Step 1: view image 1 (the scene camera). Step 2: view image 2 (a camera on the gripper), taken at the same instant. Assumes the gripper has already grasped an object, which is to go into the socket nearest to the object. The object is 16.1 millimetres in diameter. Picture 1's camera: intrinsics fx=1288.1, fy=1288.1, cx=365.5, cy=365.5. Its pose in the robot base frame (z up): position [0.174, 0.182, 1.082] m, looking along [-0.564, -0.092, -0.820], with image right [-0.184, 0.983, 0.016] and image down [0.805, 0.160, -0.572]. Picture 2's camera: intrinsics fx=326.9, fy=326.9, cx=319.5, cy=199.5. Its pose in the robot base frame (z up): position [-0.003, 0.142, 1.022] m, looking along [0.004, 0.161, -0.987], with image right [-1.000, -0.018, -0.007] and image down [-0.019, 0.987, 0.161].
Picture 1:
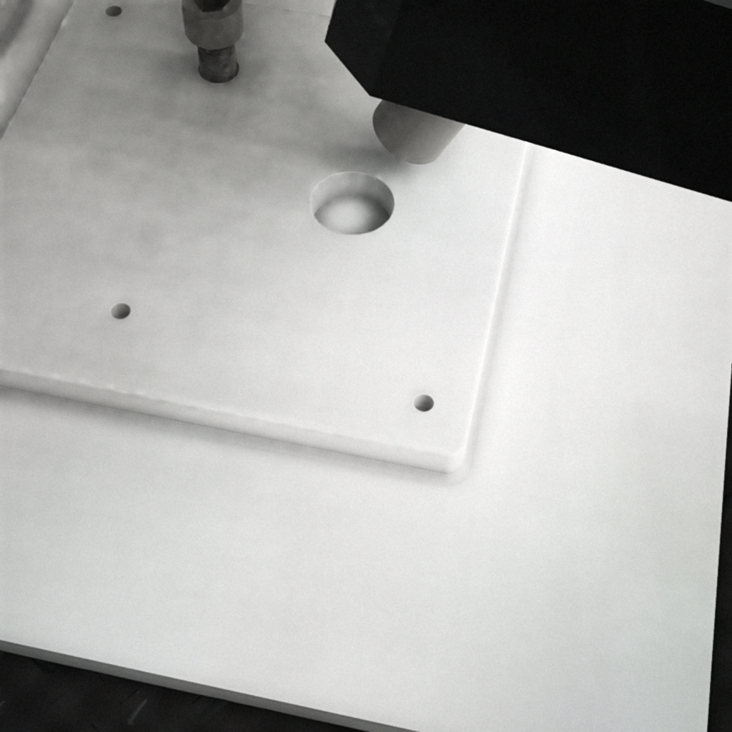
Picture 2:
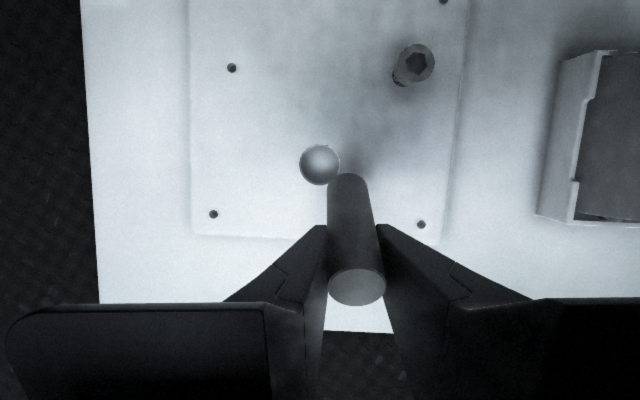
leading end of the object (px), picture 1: [407, 133]
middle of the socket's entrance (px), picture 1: [352, 202]
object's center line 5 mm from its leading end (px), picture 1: [418, 118]
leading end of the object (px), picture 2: [346, 190]
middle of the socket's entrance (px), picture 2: [319, 164]
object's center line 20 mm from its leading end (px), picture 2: [350, 221]
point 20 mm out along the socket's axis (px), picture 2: [319, 167]
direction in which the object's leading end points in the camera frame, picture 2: [0.01, -0.56, 0.83]
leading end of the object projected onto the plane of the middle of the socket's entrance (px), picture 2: [345, 186]
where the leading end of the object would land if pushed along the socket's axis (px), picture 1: [404, 170]
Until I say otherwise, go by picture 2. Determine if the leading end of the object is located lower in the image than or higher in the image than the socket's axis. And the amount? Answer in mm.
9 mm lower
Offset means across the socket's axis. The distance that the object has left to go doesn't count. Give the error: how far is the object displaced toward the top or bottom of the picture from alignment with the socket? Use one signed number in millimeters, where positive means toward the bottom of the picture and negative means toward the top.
+9 mm
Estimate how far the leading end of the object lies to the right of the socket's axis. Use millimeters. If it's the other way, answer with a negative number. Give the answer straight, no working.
11
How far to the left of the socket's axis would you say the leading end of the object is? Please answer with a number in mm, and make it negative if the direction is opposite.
-11
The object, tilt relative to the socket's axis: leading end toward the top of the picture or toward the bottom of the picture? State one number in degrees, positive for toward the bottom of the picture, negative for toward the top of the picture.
-25
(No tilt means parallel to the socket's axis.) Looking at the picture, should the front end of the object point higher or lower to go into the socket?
lower
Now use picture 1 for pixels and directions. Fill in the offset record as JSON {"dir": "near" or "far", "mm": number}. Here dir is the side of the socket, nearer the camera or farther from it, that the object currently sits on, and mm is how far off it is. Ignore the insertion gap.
{"dir": "far", "mm": 9}
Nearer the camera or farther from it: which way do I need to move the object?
Nearer the camera.
